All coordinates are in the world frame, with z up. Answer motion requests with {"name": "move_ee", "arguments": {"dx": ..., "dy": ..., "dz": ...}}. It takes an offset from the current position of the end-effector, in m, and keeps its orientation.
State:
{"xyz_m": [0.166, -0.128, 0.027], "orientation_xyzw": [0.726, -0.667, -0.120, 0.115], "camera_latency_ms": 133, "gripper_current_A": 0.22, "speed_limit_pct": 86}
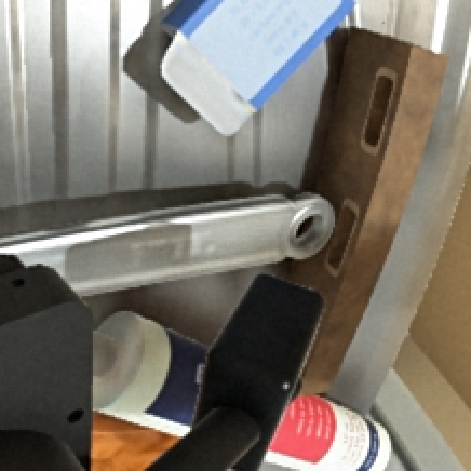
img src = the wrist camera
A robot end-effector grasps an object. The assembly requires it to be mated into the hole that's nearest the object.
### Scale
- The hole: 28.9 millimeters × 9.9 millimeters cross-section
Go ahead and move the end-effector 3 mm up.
{"name": "move_ee", "arguments": {"dx": 0.000, "dy": 0.000, "dz": 0.003}}

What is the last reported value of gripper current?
0.22 A
